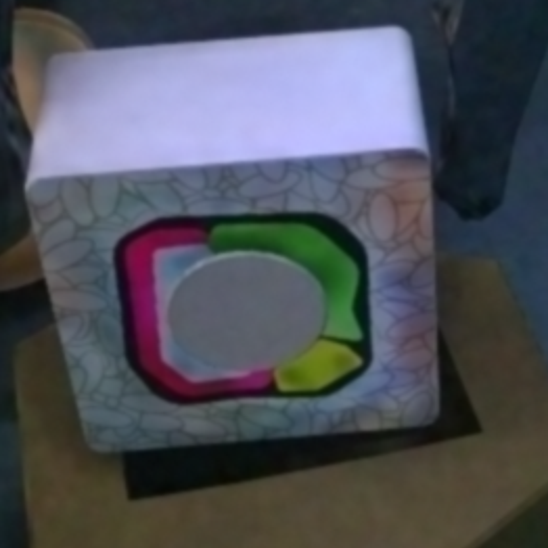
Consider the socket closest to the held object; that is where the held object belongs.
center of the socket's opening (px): (288, 395)
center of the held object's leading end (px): (263, 369)
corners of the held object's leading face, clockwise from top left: (102, 318), (421, 291), (439, 425), (89, 454)
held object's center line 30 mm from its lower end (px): (233, 151)
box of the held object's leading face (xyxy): [89, 291, 439, 454]
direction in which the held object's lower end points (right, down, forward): [0.06, 0.76, 0.65]
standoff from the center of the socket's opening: 4.3 mm
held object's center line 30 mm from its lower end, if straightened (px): (240, 144)
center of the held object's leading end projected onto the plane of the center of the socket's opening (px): (266, 397)
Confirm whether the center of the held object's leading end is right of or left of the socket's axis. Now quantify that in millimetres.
left, 2.5 mm
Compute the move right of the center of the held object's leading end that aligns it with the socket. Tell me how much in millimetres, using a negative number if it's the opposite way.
2.5
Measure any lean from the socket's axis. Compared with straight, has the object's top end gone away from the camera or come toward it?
Toward
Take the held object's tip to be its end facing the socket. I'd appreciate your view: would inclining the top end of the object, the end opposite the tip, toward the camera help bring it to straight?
No
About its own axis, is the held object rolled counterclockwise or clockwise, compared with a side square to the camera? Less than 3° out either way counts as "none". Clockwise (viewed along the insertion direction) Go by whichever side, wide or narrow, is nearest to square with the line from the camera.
clockwise
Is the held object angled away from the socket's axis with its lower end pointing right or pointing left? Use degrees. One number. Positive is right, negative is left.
1
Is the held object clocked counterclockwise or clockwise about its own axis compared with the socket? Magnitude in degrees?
clockwise, 10°
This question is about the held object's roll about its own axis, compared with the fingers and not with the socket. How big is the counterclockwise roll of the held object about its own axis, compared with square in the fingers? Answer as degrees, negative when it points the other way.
1
